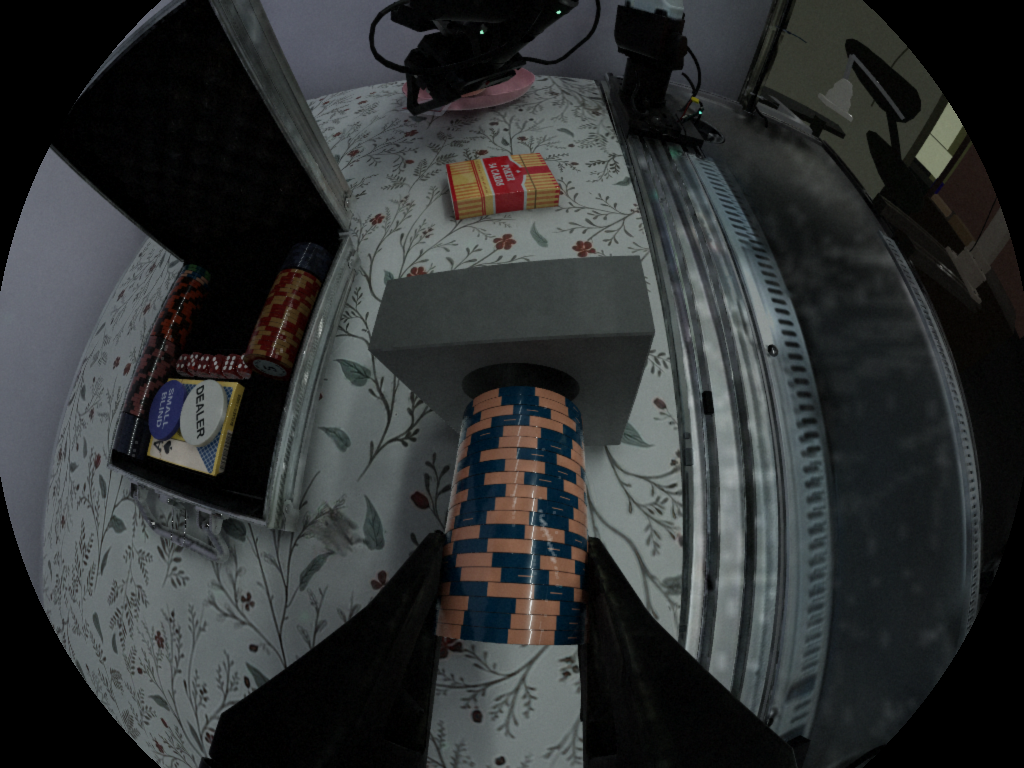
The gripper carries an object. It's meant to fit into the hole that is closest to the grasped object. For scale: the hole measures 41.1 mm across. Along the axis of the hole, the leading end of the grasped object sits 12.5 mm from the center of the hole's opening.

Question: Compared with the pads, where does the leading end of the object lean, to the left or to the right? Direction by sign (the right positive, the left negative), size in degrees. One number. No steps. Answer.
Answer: 0

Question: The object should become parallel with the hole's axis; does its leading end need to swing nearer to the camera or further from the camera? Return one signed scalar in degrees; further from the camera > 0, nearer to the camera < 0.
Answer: -16

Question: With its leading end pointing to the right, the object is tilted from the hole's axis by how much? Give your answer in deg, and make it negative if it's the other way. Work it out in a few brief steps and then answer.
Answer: Leading end at (522, 424)
50 mm back along its center line: (514, 576)
If it were straight, that would be at (515, 577)
The difference has a component of 1.5 px to the left
At about 3.51 px/mm, that's 1.5 / 3.51 = 0.4 mm
Its back end leans asin(0.4 / 50) = 0° that way
=> 0

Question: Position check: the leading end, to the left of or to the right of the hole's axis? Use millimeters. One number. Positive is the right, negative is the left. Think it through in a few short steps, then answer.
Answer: Leading end at (522, 424), hole at (520, 390)
Gap along the axis ≈ 12.5 mm
Pushed straight in, it lands at (524, 389)
Its miss has a component of 3.6 px to the right
Scale that way ≈ 2.89 px/mm
Offset = 3.6 / 2.89 = 1.2 mm
=> 1.2

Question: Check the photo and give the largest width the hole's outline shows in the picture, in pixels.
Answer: 118 px

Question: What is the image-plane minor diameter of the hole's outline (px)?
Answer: 48 px

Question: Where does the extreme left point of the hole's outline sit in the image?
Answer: (461, 388)

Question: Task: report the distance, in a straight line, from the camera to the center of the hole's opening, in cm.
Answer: 12.5 cm

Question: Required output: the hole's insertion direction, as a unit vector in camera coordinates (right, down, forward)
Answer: [0.05, -0.91, 0.41]

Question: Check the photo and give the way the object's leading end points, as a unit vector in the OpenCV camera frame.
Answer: [0.06, -0.76, 0.65]
